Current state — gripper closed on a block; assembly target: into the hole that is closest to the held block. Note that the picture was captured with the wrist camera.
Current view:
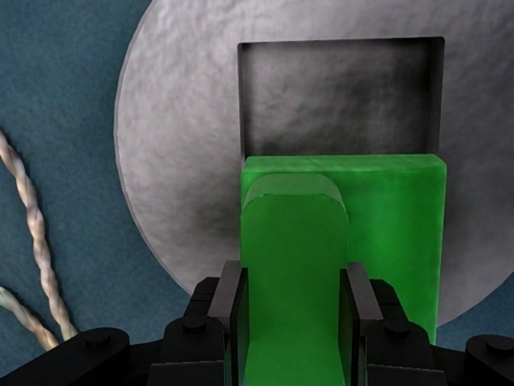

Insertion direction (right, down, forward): [0.06, -0.25, 0.97]
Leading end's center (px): [338, 245]

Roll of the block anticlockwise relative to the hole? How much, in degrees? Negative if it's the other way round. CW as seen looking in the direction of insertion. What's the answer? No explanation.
-0.2

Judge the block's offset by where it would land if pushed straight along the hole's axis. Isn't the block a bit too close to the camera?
No
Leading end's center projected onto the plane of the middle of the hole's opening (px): [338, 243]
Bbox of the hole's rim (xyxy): [237, 36, 445, 241]

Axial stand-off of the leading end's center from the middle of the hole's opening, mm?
Unclear from nearly end-on: probably 0 to 15 mm. A look from the side would settle it.
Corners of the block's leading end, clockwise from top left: [246, 155], [435, 153], [424, 330], [251, 329]
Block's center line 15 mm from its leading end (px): [342, 261]
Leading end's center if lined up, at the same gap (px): [339, 145]
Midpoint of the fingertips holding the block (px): [293, 303]
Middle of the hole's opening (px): [338, 144]
